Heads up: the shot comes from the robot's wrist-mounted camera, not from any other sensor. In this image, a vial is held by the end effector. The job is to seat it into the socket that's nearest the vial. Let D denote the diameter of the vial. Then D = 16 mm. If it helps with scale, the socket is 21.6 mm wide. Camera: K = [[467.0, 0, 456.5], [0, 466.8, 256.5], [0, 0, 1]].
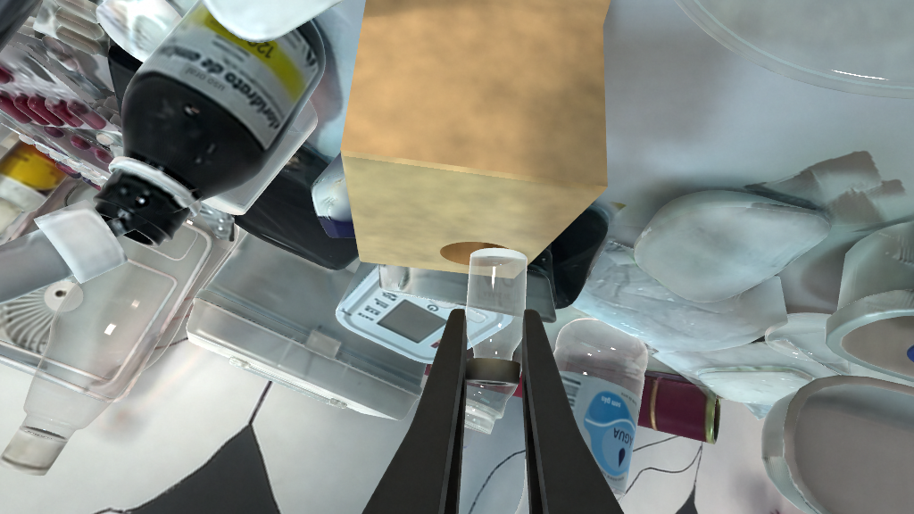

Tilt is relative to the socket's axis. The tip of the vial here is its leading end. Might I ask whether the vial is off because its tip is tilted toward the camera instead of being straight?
No
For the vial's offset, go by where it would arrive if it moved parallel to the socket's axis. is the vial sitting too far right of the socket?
yes
